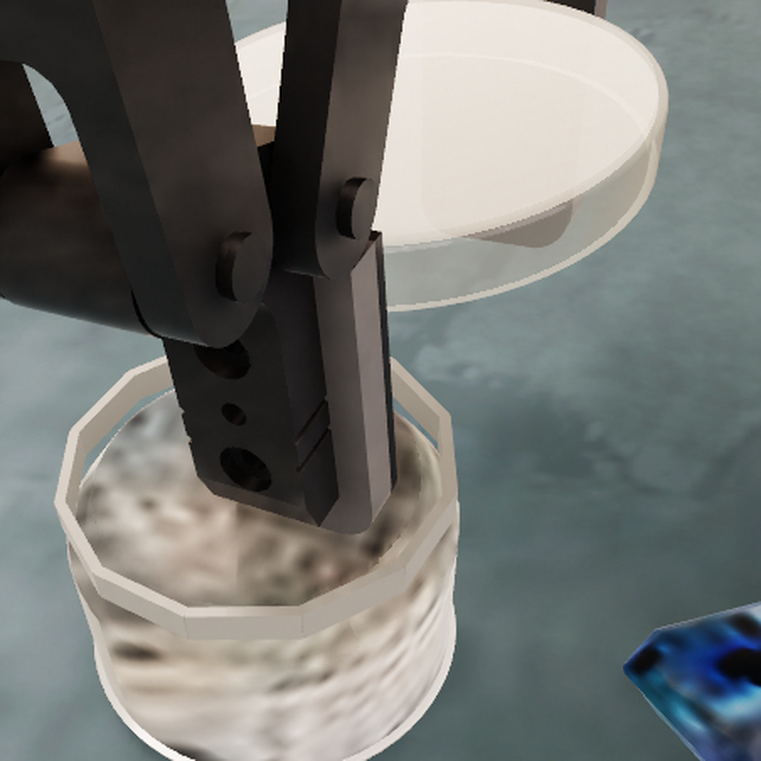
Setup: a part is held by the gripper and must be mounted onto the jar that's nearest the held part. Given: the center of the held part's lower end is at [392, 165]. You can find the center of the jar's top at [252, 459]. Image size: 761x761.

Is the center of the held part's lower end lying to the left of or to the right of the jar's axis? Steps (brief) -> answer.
Leading end at [392, 165], jar at [252, 459]
Gap along the axis ≈ 26.6 mm
Pushed straight on, it lands at [388, 341]
Its miss has a component of 141.2 px to the right
Scale that way ≈ 7.54 px/mm
Offset = 141.2 / 7.54 = 18.7 mm
Answer: right

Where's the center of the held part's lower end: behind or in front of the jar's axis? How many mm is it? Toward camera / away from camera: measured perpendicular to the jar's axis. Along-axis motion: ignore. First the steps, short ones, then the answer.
Leading end at [392, 165], jar at [252, 459]
Gap along the axis ≈ 26.6 mm
Pushed straight on, it lands at [388, 341]
Its miss has a component of 108.7 px away from the viewer
Scale that way ≈ 5.05 px/mm
Offset = 108.7 / 5.05 = 21.5 mm
Answer: 21.5 mm behind

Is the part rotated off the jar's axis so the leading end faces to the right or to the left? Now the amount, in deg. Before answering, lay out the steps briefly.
Leading end at [392, 165]
10 mm back along its center line: [391, 82]
If it were straight, that would be at [394, 83]
The difference has a component of 2.6 px to the left
At about 9.08 px/mm, that's 2.6 / 9.08 = 0.3 mm
Its upper end leans asin(0.3 / 10) = 2° that way, so its leading end points to the right
Answer: 2° right

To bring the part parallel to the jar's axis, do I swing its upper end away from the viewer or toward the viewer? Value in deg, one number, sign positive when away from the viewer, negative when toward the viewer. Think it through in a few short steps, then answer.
If it were straight, the part would be seen about 59° from end-on
It's seen about 61° from end-on
Its upper end leans 61 - 59 = 2° away from the viewer, so its leading end points toward the viewer
Answer: -2
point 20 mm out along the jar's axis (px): [238, 335]
